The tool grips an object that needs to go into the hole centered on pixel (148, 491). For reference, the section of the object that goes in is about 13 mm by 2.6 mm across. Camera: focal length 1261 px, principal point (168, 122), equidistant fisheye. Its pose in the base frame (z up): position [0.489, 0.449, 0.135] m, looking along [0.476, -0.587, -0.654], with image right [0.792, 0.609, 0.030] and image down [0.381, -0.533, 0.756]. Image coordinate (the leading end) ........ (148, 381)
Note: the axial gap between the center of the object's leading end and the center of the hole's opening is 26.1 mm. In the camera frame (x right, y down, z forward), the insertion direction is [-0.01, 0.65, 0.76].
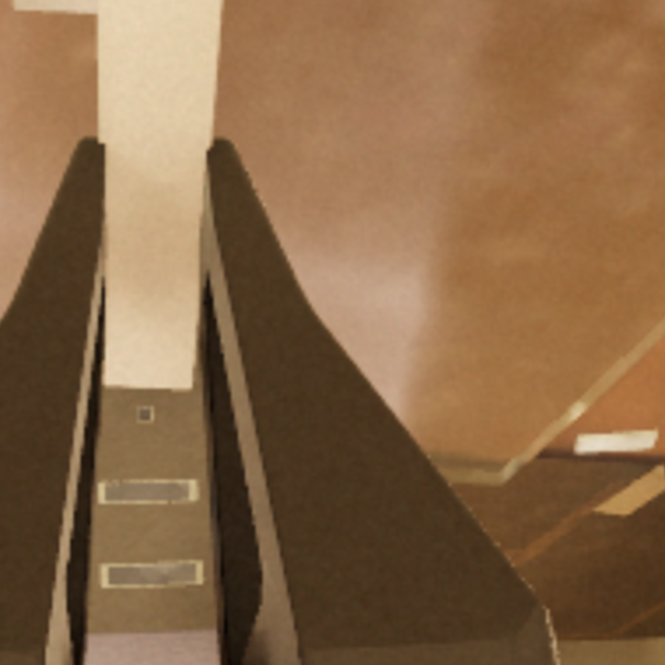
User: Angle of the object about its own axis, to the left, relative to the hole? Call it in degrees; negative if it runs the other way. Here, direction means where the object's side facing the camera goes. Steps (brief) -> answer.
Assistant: Across its leading end, its midline runs from (103, 378) to (192, 384)
Matched to the hole, that would run from (103, 382) to (192, 380)
So it's rolled about 6° to the left
Answer: 6
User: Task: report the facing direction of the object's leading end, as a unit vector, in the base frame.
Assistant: [0.59, -0.80, 0.08]
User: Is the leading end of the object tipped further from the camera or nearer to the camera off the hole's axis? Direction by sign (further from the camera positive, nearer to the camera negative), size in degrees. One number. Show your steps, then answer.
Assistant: If it were straight, the object would be seen about 29° from end-on
It's seen about 34° from end-on
Its rear end leans 34 - 29 = 5° further from the camera, so its leading end points nearer to the camera
Answer: -5
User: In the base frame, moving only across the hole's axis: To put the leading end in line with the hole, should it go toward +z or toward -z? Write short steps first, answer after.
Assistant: Move to the right ≈ -0.1 mm, along [0.80, 0.60, 0.02]
Move further from the camera ≈ -6.0 mm, along [0.02, 0.01, -1.00]
z: -0.1 × 0.02 + -6.0 × -1.0 = 6.0 mm
Answer: +z
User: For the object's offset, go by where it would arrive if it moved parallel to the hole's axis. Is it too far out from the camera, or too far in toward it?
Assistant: Too far out from the camera, 6.0 mm.
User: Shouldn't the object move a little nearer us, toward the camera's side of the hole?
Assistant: Yes
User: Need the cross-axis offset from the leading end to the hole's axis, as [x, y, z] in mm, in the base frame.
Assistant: [-0.2, -0.1, 6.0]
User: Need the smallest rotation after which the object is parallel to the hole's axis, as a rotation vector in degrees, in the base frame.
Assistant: [4, 3, 1]
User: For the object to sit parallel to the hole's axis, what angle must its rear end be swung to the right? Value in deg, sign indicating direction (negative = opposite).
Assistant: 0
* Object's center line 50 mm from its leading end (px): (151, 138)
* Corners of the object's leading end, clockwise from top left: (104, 371), (193, 376), (192, 391), (103, 386)
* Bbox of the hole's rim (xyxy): [104, 480, 191, 502]
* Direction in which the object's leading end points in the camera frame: [-0.02, 0.72, 0.70]
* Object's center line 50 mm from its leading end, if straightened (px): (147, 165)
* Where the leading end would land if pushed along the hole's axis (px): (148, 458)
